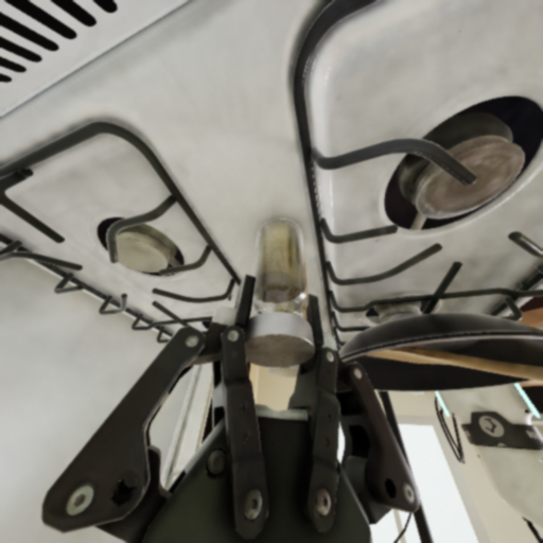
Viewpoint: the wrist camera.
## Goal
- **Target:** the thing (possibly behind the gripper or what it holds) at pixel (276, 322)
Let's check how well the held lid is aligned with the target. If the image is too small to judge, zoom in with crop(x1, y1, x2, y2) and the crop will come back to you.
crop(220, 270, 340, 390)
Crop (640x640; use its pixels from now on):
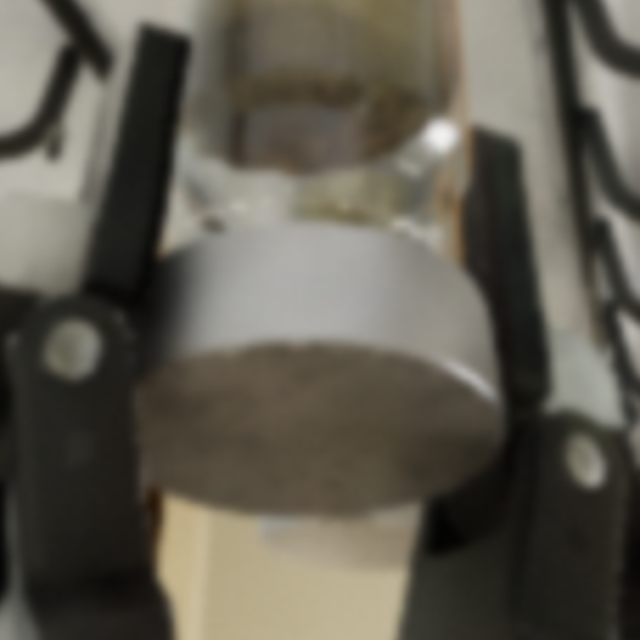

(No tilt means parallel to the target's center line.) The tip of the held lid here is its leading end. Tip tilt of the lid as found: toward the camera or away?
As found, the tip is tilted 6.3° away from the camera.

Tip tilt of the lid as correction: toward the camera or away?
As correction, the tip should be tilted 6.3° toward the camera.

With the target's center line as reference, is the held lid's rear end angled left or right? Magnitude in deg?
2.6° right
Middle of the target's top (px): [302, 277]
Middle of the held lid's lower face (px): [300, 327]
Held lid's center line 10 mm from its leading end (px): [301, 409]
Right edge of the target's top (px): [462, 285]
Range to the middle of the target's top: 12.4 cm
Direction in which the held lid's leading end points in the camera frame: [0.01, -0.68, 0.73]
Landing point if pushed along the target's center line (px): [302, 283]
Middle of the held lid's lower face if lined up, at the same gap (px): [300, 321]
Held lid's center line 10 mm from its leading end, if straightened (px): [297, 413]
